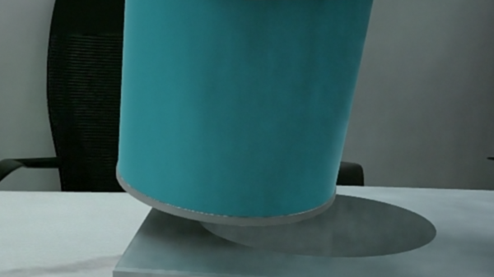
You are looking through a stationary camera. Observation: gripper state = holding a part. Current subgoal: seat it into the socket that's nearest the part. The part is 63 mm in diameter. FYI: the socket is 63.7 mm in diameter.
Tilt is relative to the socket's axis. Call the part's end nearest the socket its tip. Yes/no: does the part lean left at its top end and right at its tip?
no
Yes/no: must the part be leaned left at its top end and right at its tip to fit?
yes
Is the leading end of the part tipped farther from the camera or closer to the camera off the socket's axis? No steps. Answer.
farther
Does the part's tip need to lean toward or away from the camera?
It needs to lean toward the camera.
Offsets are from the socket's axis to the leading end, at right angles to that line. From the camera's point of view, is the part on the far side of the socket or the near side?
The far side
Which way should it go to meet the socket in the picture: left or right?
Right
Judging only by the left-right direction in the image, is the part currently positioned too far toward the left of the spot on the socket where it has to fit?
Yes
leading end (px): (223, 178)
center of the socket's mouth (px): (310, 218)
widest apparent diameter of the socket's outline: 238 px
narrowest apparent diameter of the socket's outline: 64 px
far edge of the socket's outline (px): (305, 191)
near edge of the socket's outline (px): (318, 256)
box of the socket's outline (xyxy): [198, 191, 436, 257]
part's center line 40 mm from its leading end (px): (239, 39)
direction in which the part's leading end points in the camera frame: [-0.04, 0.91, 0.41]
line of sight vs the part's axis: 69 degrees
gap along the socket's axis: 1.01 cm
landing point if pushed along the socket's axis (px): (222, 211)
